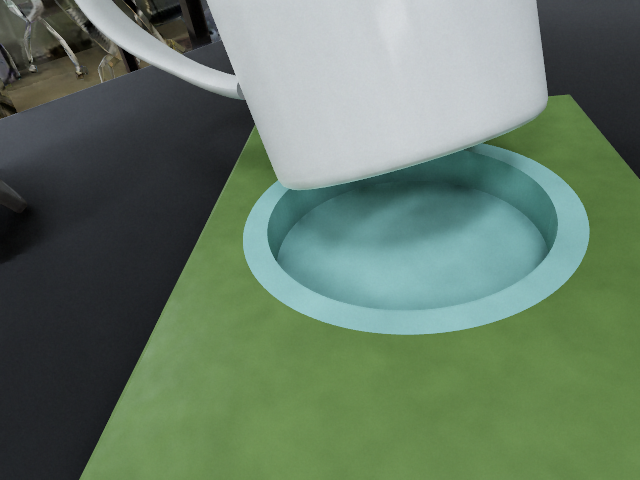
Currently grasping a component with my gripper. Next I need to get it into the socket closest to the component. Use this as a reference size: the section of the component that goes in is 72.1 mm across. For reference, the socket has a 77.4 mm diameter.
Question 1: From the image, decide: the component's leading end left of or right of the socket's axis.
right
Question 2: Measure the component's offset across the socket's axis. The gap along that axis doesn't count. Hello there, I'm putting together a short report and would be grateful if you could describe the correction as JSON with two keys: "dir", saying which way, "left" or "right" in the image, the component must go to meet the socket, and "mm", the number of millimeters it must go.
{"dir": "left", "mm": 1.3}
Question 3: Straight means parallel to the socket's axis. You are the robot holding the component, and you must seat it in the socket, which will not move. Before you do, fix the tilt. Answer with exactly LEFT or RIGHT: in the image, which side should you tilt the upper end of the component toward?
RIGHT
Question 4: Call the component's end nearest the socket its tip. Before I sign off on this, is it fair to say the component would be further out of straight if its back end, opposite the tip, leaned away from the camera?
Yes
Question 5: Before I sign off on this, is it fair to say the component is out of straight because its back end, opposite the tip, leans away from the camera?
Yes
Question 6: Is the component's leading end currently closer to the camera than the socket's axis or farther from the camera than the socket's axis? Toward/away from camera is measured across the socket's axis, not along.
farther
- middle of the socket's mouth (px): (403, 210)
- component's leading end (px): (406, 148)
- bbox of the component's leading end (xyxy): [283, 107, 547, 192]
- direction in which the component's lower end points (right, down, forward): [0.31, 0.92, 0.24]
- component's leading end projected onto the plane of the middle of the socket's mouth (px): (407, 197)
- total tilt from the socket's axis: 24°
